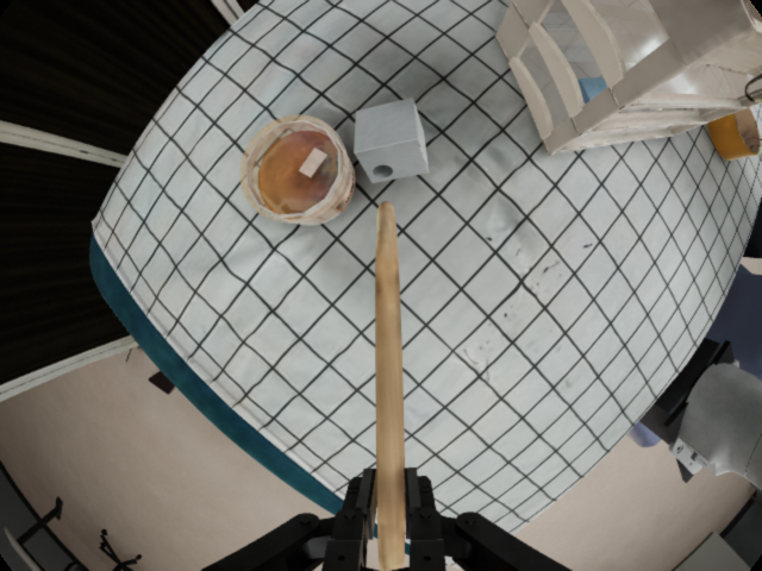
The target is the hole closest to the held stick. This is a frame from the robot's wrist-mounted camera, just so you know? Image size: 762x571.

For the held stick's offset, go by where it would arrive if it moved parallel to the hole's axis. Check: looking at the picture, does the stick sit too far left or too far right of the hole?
Too far right
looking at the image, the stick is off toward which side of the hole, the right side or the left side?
the right side
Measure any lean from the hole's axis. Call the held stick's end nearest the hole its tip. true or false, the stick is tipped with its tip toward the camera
false
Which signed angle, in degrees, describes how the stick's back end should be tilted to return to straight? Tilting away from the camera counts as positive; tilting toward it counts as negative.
+2°
